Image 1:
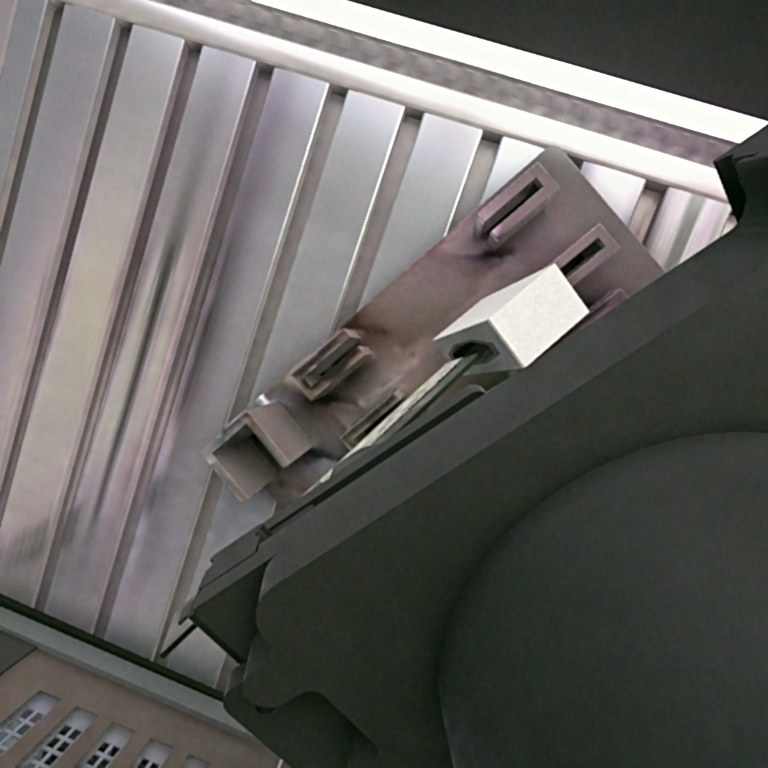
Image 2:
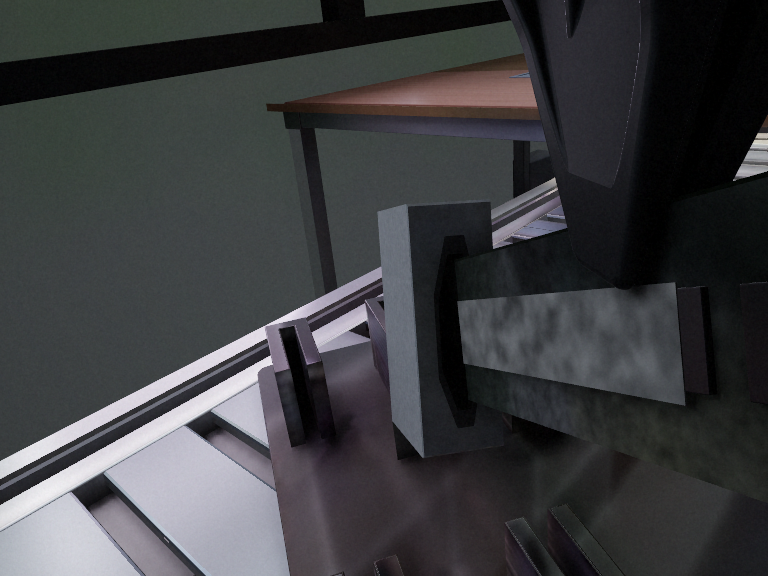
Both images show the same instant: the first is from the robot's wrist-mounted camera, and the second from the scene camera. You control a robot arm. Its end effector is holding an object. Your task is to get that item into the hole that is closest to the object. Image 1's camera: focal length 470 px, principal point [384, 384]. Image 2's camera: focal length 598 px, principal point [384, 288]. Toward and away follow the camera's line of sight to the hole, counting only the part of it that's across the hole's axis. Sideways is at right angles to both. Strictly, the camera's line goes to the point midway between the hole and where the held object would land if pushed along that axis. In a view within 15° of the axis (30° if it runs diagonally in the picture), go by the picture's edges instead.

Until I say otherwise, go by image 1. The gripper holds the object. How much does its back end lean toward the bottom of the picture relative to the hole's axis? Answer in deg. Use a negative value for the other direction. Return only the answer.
3
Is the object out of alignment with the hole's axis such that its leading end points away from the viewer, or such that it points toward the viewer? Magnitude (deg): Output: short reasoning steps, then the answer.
If it were straight, the object would be seen about 71° from end-on
It's seen about 64° from end-on
Its back end leans 71 - 64 = 7° toward the viewer, so its leading end points away from the viewer
=> Away, 7°
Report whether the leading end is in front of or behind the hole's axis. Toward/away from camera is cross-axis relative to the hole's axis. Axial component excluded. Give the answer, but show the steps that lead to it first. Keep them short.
Image 1: leading end at [462, 359], hole at [470, 353]
Image 2: leading end at [464, 329], hole at [458, 332]
Let g be the gap along the axis, d the offset away from image 1's camera, and s the offset downward in image 1
s ≈ -0.1 mm
In image 1 it looks 3.9 mm out along the axis: 0.94 g + 0.35 d = 3.9
In image 2 it looks -1.2 mm across the axis (down is positive): 0.79 d - 0.61 s = -1.2
Solving: g = 4.7 mm, d = -1.6 mm
=> In front
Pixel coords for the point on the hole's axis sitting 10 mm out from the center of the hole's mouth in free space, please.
[451, 369]
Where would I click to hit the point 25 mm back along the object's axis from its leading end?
[417, 402]
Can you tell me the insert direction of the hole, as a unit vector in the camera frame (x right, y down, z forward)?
[0.76, -0.62, 0.18]
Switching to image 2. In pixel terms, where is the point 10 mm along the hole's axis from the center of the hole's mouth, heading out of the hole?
[474, 339]
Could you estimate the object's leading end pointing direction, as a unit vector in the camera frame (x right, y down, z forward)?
[-0.24, 0.05, 0.97]
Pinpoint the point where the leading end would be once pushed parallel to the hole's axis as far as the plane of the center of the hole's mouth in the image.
[457, 326]
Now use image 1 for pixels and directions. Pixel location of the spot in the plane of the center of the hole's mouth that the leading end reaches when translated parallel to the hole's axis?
[471, 352]
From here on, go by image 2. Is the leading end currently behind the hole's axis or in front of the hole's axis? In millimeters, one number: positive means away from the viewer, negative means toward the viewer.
-1.0
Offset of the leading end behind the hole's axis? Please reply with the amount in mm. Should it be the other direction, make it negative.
-1.0
